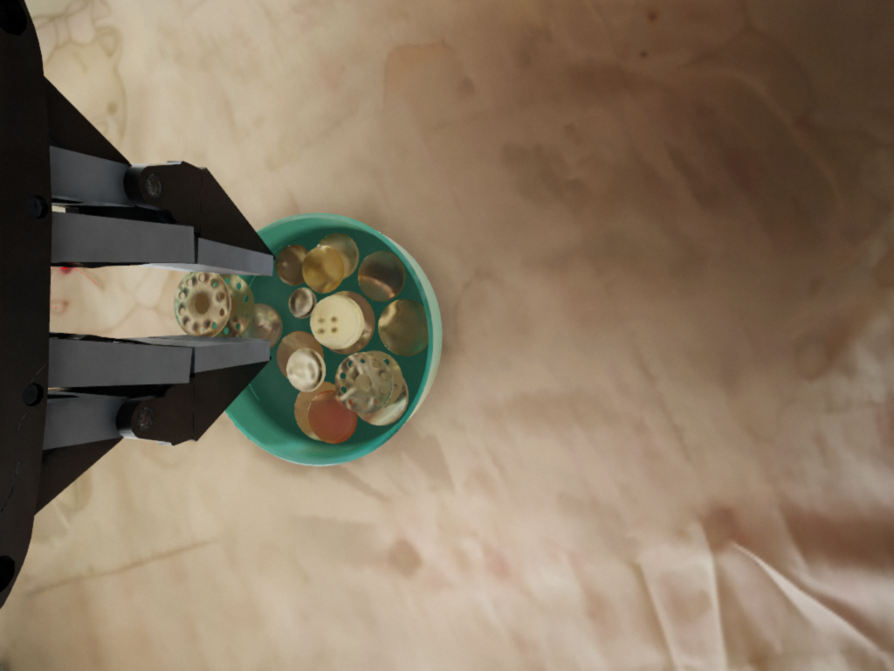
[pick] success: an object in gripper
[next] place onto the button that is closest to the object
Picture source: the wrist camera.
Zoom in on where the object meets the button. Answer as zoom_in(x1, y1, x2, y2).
zoom_in(100, 170, 330, 400)
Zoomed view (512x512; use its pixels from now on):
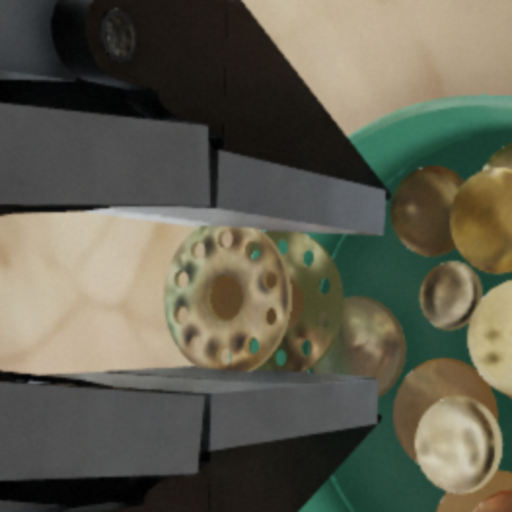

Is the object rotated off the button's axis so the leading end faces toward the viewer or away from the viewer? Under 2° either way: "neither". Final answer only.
Toward

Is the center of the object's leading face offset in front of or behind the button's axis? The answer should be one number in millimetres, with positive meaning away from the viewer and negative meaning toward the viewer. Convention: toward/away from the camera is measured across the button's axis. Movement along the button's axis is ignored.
-8.0

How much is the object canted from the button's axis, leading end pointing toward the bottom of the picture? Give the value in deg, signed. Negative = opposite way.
0

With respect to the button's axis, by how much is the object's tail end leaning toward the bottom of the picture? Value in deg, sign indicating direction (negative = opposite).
0
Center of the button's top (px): (353, 349)
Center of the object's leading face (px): (283, 303)
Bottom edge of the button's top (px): (353, 403)
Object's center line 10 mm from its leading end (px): (232, 300)
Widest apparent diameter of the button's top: 106 px
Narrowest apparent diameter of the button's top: 95 px
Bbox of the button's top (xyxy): [306, 296, 400, 401]
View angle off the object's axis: 39°
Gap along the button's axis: 30.0 mm
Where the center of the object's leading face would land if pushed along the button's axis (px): (396, 307)
